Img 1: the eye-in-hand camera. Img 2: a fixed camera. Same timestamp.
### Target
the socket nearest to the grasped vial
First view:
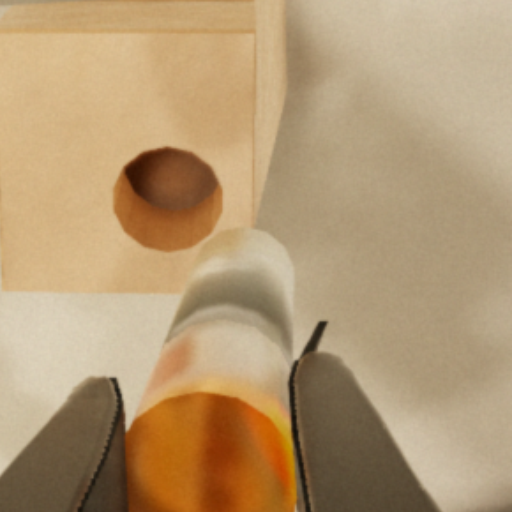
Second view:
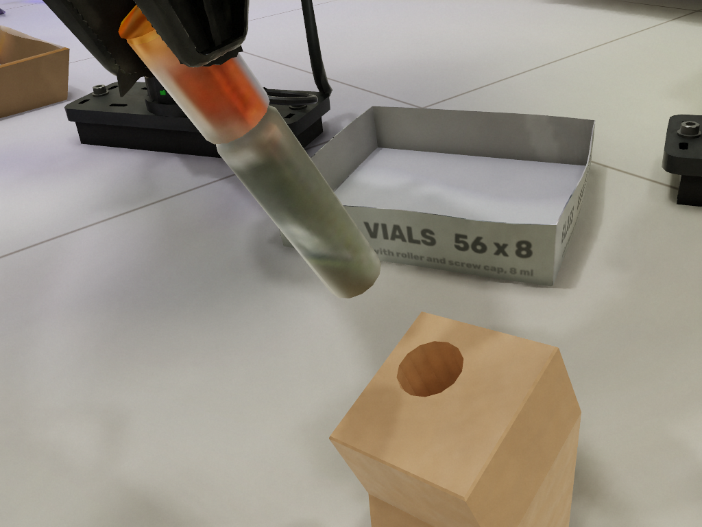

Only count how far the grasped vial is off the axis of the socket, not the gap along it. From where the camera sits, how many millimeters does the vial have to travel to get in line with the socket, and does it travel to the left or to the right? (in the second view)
5.3 mm, to the right
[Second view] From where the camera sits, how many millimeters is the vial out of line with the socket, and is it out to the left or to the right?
5.3 mm, to the left
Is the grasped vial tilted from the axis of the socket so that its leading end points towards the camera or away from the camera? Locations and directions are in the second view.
away
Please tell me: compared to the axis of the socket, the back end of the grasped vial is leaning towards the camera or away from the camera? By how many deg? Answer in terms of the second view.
7° towards
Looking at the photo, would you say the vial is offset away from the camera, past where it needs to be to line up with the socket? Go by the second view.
Yes
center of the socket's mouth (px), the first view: (167, 200)
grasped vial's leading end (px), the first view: (243, 275)
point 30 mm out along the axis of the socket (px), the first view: (157, 264)
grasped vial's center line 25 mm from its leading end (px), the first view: (235, 319)
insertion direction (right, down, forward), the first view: [0.08, -0.31, 0.95]
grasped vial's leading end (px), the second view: (355, 276)
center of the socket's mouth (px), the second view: (429, 368)
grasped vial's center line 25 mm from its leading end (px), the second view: (307, 211)
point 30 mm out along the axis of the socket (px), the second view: (387, 287)
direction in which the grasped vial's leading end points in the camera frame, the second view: [0.44, 0.59, 0.68]
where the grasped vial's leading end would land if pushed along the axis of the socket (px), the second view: (397, 351)
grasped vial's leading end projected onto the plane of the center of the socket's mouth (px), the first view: (242, 211)
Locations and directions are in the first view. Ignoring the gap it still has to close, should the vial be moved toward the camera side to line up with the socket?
Yes
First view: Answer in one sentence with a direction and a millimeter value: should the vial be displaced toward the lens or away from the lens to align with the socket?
It should be displaced 1.1 mm toward the lens.
